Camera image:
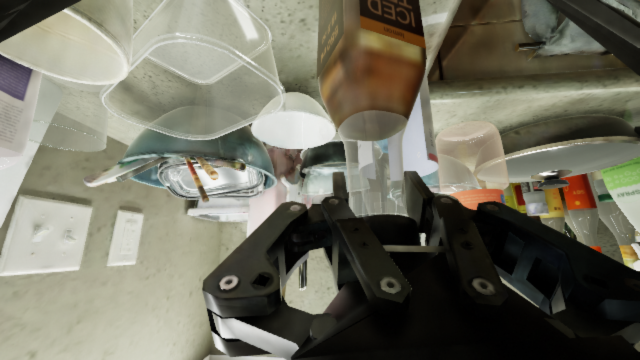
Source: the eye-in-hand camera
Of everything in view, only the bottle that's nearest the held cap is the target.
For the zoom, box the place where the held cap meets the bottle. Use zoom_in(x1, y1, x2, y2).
zoom_in(310, 170, 430, 290)
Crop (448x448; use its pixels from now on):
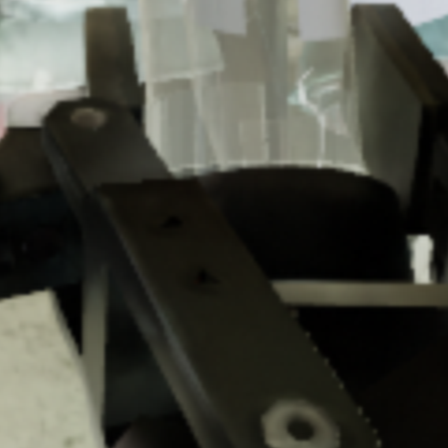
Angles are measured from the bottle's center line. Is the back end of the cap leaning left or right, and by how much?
Right, 2°
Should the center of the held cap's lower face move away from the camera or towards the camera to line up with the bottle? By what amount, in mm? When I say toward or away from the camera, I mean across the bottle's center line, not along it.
Unclear from this view: probably between 3.0 mm away and 24.0 mm away. A closer look or another angle would help.
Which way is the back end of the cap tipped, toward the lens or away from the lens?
Toward the lens
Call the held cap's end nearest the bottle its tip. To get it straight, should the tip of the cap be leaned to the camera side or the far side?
Lean it 13° to the camera side.
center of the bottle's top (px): [254, 175]
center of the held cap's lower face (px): [259, 212]
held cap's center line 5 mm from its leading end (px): [262, 245]
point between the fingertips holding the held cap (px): [232, 57]
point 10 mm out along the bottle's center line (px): [257, 236]
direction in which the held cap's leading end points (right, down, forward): [0.00, -0.88, 0.47]
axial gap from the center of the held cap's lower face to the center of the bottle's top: 7.3 mm
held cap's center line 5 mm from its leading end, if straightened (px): [261, 246]
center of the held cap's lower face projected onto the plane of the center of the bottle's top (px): [256, 165]
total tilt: 13 degrees
